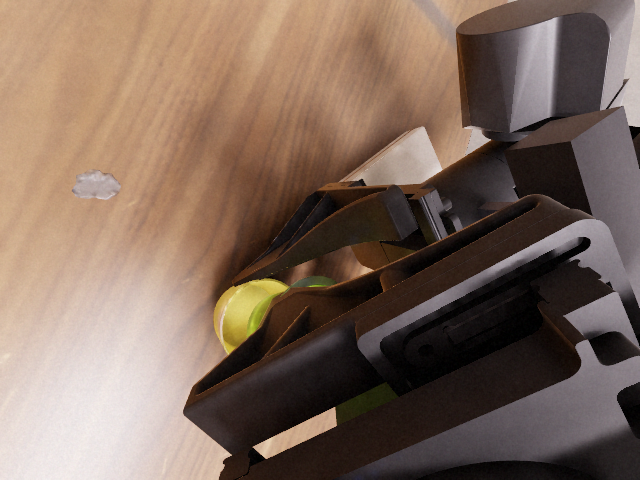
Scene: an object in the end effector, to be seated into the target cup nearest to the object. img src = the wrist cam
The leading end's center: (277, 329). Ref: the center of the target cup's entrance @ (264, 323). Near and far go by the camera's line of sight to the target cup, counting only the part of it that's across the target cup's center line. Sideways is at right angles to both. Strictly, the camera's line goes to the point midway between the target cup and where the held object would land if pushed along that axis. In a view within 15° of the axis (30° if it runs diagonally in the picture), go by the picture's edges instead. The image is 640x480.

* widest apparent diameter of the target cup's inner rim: 88 px
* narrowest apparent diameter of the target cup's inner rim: 74 px
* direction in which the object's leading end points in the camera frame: [-0.65, 0.11, 0.75]
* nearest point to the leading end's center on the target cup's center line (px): (273, 327)
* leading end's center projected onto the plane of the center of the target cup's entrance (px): (267, 324)

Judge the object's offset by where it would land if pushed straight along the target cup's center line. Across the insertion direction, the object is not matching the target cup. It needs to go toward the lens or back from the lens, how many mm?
Toward the lens, 2.5 mm.

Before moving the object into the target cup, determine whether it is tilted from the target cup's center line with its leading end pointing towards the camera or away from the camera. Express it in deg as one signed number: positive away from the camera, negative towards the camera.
-4

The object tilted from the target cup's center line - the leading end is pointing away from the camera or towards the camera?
towards

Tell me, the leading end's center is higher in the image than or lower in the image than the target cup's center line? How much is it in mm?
0.0 mm
